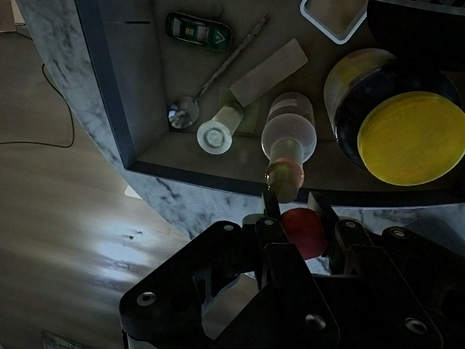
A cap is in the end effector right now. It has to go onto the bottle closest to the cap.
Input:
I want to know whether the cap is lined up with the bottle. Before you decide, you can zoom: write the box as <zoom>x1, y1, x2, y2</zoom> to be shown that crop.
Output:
<zoom>240, 170, 350, 280</zoom>
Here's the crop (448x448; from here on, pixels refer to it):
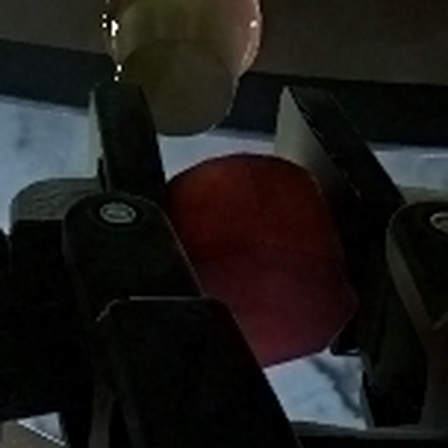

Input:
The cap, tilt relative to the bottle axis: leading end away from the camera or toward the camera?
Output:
toward

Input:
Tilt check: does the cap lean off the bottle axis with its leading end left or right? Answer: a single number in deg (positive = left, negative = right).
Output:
10

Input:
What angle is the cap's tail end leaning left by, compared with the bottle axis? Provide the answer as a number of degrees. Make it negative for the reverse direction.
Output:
-10
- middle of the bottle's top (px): (174, 89)
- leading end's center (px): (237, 219)
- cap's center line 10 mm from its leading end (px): (251, 280)
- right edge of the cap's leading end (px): (330, 216)
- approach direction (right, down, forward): [0.21, -0.48, 0.85]
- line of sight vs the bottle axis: 32 degrees
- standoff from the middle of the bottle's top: 0.0296 m
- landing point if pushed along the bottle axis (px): (239, 96)
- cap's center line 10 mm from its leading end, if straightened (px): (237, 271)
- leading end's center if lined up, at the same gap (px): (162, 209)
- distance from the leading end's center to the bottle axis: 0.0098 m
